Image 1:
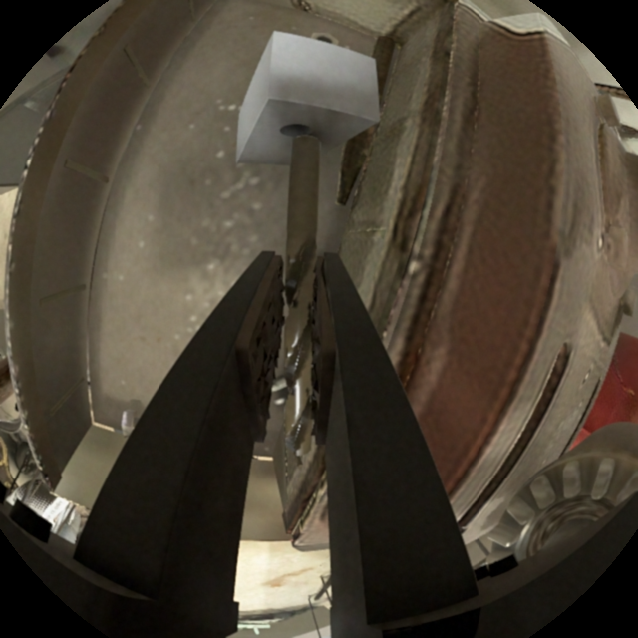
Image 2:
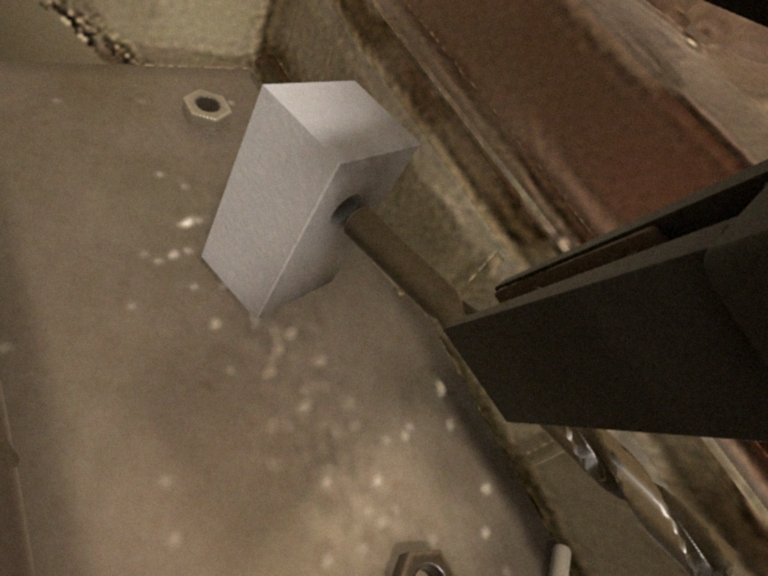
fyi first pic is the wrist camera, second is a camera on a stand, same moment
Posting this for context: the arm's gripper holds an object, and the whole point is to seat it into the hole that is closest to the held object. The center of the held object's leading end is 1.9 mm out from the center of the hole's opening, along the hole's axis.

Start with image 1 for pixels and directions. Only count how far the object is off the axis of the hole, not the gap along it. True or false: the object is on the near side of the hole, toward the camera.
False
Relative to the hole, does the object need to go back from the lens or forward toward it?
Forward toward the lens, 5.4 mm.
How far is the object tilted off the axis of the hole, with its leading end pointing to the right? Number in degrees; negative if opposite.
2
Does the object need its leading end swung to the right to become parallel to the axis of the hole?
no
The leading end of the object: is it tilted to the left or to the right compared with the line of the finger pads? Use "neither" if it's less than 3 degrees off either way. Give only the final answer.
neither
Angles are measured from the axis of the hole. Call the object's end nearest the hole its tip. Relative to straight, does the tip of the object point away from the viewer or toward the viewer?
away
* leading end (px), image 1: (306, 140)
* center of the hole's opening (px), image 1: (296, 130)
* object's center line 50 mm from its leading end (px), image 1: (300, 277)
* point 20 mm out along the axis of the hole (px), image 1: (295, 183)
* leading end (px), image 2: (356, 219)
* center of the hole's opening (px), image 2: (345, 209)
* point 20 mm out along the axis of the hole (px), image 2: (395, 261)
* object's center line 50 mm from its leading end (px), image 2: (485, 344)
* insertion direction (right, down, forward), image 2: [-0.67, -0.71, 0.19]
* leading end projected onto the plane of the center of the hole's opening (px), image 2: (351, 215)
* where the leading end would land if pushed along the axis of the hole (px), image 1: (306, 136)
